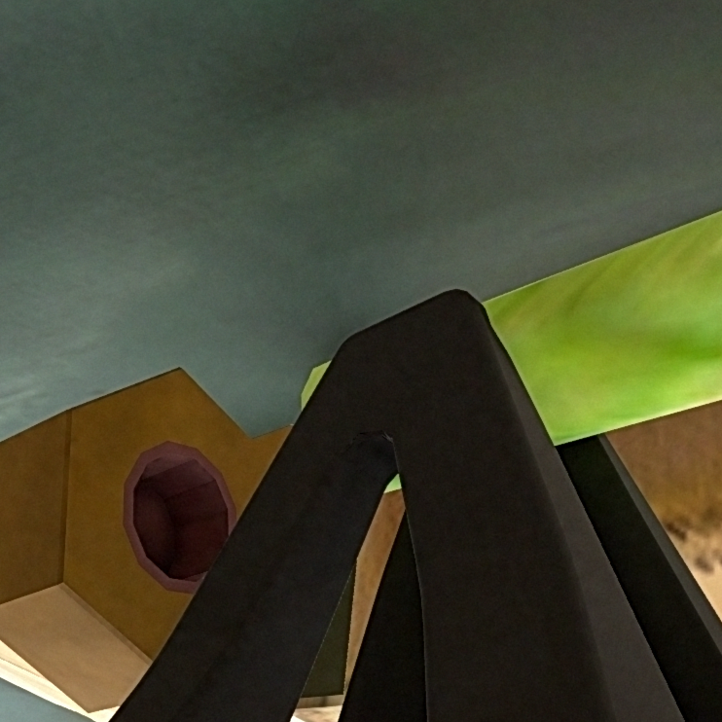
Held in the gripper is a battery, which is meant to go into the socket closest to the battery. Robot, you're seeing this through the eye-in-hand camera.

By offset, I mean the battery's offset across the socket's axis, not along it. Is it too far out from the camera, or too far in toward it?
Too far in toward the camera, 7 mm.
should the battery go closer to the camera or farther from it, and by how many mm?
farther from the camera, 7 mm
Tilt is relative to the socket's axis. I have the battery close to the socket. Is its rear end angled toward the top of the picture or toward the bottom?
Bottom
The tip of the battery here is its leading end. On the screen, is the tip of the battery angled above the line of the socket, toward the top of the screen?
Yes
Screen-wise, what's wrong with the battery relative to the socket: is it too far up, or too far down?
It's too far up on the screen.
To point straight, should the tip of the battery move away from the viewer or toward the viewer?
toward
